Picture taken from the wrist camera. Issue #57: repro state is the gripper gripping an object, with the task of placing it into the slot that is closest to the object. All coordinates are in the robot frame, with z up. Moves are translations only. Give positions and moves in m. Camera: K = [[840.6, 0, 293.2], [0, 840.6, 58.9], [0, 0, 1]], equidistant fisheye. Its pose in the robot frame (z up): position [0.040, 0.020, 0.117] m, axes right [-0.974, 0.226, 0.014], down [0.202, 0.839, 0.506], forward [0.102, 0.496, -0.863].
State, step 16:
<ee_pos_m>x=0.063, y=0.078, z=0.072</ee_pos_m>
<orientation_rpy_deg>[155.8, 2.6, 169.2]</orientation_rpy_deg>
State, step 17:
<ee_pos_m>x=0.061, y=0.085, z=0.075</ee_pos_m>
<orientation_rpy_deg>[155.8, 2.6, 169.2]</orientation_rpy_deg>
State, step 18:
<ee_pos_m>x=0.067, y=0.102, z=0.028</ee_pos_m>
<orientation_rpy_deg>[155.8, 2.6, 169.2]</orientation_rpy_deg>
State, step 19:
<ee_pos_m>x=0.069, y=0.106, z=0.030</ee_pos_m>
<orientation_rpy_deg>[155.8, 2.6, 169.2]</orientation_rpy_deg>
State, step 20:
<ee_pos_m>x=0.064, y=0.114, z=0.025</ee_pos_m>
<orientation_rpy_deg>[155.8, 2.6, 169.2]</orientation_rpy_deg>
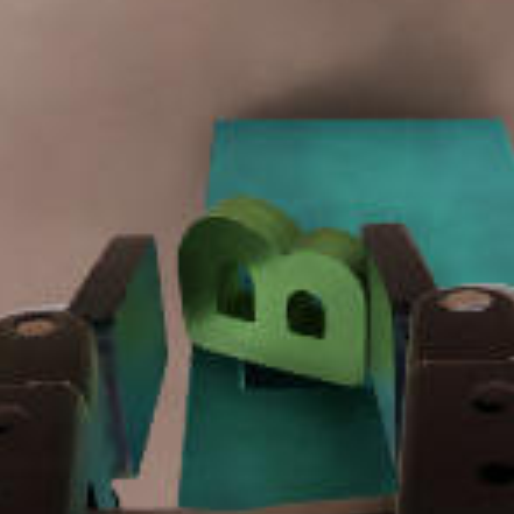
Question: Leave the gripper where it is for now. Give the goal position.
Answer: x=0.064, y=0.114, z=0.025

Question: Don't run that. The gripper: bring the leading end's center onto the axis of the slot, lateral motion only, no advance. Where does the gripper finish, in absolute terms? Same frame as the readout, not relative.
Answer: x=0.055, y=0.116, z=0.025
